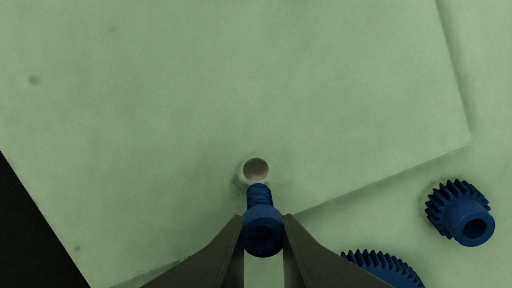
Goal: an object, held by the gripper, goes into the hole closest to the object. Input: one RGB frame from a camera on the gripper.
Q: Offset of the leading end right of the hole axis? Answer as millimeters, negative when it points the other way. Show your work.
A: Leading end at [258, 194], hole at [255, 170]
Gap along the axis ≈ 15.8 mm
Pushed straight in, it lands at [255, 174]
Its miss has a component of 0.9 px left
Scale that way ≈ 2.84 px/mm
Offset = 0.9 / 2.84 = 0.3 mm
Answer: -0.3

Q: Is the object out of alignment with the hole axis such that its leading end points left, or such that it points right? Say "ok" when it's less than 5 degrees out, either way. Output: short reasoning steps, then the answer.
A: Leading end at [258, 194]
20 mm back along its center line: [262, 223]
If it were straight, that would be at [263, 225]
The difference has a component of 1.3 px left
At about 3.51 px/mm, that's 1.3 / 3.51 = 0.4 mm
Its back end leans asin(0.4 / 20) = 1° that way, so its leading end points right
Answer: ok

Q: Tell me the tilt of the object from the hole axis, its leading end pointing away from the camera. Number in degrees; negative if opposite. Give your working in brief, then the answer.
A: If it were straight, the object would be seen about 27° from end-on
It's seen about 25° from end-on
Its back end leans 27 - 25 = 2° closer to the camera, so its leading end points farther from the camera
Answer: 2

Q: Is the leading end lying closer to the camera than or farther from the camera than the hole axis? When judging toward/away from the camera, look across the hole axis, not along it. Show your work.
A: Leading end at [258, 194], hole at [255, 170]
Gap along the axis ≈ 15.8 mm
Pushed straight in, it lands at [255, 174]
Its miss has a component of 4.1 px farther from the camera
Scale that way ≈ 2.6 px/mm
Offset = 4.1 / 2.6 = 1.6 mm
Answer: farther
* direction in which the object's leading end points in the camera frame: [-0.04, -0.32, 0.95]
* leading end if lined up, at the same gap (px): [259, 189]
